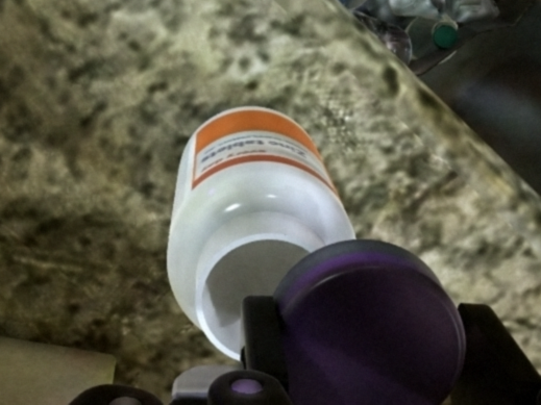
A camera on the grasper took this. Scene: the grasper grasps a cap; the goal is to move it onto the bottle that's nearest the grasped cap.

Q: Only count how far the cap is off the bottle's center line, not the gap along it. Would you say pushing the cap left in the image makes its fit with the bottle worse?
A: No
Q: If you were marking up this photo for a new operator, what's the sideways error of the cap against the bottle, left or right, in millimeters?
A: Right, 18.1 mm
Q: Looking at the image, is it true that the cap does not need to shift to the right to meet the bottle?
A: Yes
